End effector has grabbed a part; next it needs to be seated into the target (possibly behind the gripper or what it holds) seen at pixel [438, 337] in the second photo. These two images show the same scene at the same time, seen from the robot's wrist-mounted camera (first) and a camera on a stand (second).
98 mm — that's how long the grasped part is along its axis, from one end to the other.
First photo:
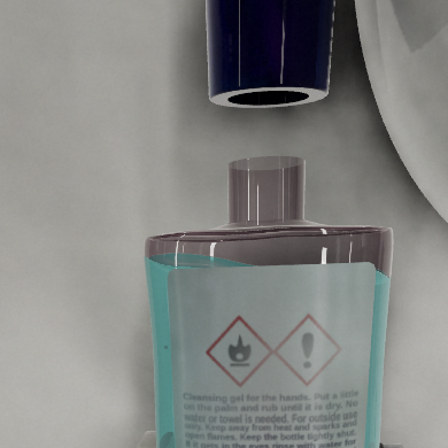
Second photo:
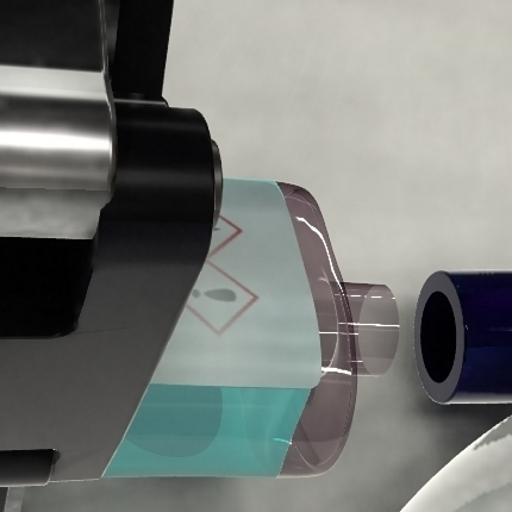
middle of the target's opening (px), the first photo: (268, 97)
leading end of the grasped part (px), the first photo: (266, 163)
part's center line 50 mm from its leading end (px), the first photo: (266, 411)
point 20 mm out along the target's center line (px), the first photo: (267, 212)
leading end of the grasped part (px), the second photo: (378, 330)
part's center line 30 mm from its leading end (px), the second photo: (199, 322)
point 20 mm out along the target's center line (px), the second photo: (324, 339)
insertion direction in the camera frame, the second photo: [0.92, -0.02, 0.39]
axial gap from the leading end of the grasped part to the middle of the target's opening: 11.2 mm
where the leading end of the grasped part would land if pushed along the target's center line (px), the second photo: (441, 328)
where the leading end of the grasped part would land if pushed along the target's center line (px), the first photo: (266, 95)
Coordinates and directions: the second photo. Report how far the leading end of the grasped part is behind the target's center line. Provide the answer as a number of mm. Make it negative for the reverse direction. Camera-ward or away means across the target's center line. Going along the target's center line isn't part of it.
-1.2
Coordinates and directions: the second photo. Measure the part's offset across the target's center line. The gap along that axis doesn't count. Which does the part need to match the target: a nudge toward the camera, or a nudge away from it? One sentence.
It needs a nudge away from the camera.
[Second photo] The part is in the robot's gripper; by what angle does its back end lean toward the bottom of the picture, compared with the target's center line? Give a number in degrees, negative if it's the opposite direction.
-3
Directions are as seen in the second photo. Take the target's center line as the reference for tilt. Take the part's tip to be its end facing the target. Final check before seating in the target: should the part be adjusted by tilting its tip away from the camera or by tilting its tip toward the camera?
It should be adjusted by tilting its tip 4° toward the camera.
